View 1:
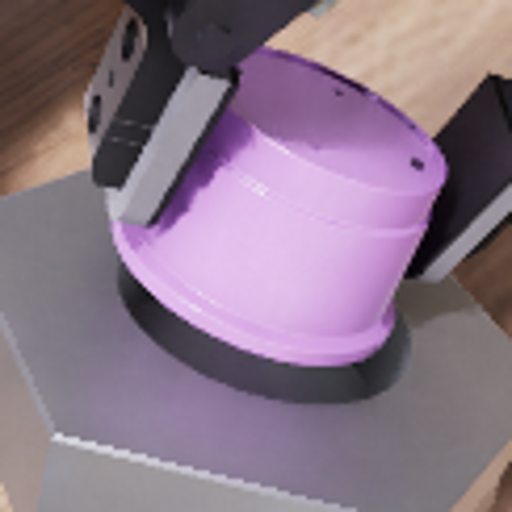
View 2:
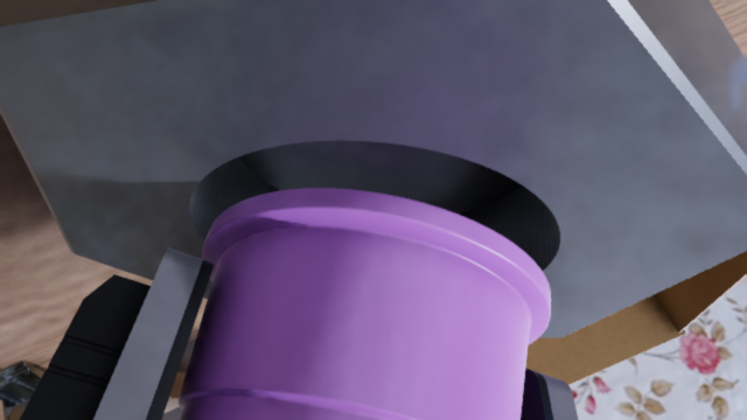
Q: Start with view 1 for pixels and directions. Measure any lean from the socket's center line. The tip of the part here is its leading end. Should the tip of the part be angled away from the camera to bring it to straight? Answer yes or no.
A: yes
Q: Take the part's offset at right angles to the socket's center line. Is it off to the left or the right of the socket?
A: left
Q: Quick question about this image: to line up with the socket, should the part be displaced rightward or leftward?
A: It should be displaced rightward.
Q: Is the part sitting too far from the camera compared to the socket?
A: Yes
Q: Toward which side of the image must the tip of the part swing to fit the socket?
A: Right
